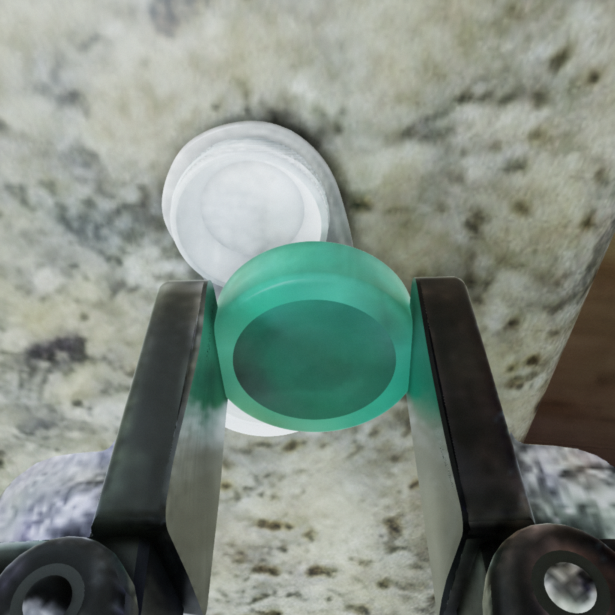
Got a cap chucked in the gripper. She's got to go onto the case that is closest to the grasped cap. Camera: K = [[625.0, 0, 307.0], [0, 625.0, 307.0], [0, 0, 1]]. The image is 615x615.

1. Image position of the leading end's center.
[314, 324]

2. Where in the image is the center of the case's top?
[249, 227]

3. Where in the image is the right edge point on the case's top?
[328, 235]

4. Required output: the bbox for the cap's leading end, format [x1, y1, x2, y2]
[215, 240, 413, 393]

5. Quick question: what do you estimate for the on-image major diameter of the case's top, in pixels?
160 px

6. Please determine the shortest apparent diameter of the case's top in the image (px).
140 px

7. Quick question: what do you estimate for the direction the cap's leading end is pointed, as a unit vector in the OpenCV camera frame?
[0.01, -0.61, 0.79]

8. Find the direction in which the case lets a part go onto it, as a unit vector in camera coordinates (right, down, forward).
[0.02, -0.57, 0.82]

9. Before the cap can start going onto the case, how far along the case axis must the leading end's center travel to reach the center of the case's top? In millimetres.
16.0 mm

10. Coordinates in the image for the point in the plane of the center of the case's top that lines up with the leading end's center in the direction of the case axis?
[314, 270]

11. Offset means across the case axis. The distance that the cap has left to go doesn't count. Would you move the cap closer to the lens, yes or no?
Yes

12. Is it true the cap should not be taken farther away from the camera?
Yes

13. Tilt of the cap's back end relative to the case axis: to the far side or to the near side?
far side

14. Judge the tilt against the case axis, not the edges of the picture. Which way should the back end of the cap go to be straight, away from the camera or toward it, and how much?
Toward the camera, 2.9 degrees.
